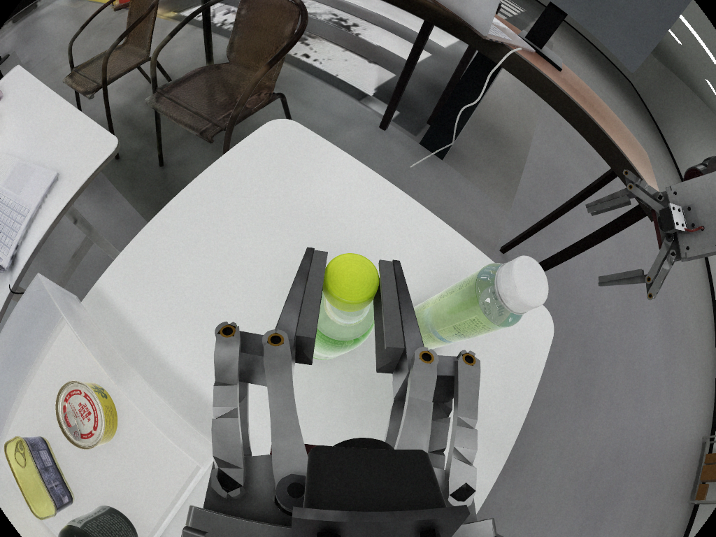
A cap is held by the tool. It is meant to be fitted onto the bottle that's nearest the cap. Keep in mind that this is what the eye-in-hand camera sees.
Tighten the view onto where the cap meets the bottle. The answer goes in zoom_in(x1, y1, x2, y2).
zoom_in(290, 230, 400, 340)
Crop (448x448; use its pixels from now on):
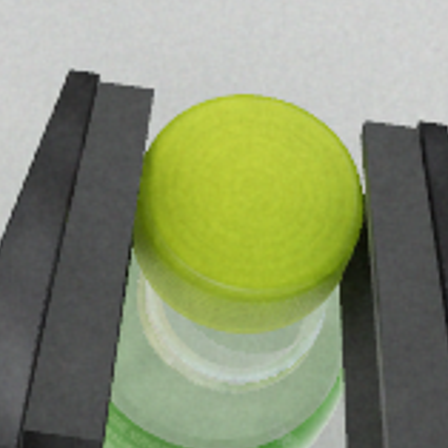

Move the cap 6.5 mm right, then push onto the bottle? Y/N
No. Tilt the cap's back end 6° right and 6° down in the image, pivoting on its leading end. Then make that move, and guide it straight on.
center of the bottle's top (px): (253, 272)
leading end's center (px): (241, 229)
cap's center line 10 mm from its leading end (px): (250, 199)
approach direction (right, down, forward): [-0.24, 0.35, 0.91]
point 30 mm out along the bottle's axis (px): (303, 213)
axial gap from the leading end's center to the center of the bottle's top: 21.1 mm
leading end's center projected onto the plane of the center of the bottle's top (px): (212, 270)
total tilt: 8°
